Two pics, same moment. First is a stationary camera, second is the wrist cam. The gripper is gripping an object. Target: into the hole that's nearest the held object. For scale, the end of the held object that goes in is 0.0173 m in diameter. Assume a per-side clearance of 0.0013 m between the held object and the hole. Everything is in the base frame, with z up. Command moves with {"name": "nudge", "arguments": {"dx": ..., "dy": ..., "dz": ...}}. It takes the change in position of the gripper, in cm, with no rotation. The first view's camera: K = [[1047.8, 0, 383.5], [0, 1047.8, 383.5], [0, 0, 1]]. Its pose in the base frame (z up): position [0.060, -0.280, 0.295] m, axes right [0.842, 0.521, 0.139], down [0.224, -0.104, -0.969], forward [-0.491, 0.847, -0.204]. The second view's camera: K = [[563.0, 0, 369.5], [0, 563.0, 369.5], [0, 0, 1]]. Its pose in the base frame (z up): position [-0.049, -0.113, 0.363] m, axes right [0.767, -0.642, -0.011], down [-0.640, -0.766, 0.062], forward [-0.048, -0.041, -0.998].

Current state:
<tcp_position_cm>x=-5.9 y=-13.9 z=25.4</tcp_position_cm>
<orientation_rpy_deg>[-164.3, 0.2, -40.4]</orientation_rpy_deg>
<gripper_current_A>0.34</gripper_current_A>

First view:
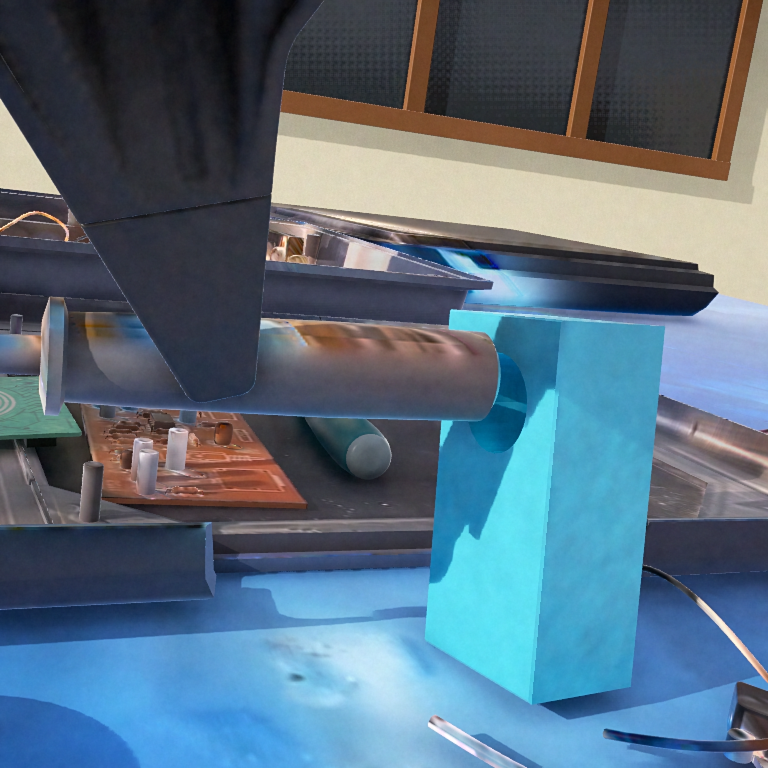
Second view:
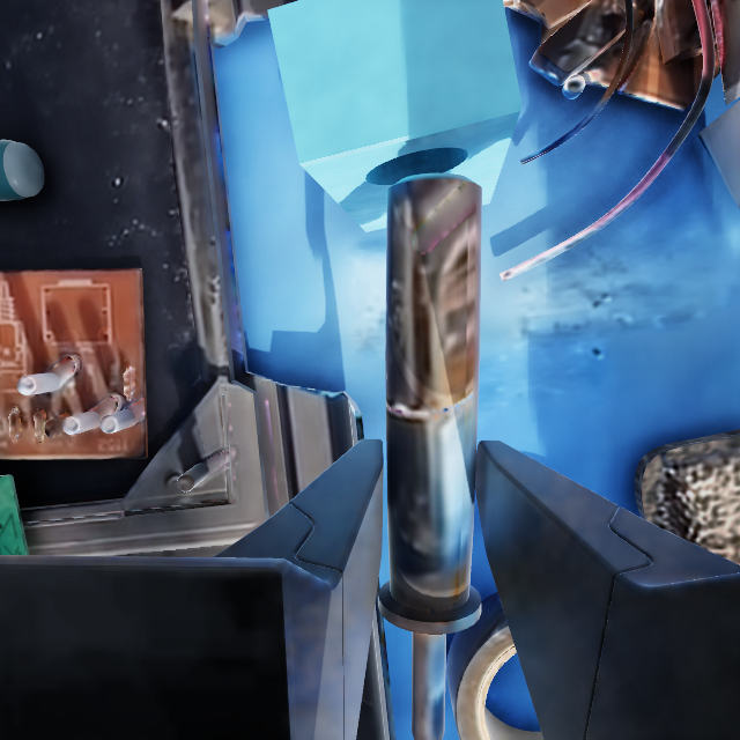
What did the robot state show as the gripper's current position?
x=-5.9 y=-13.9 z=25.4
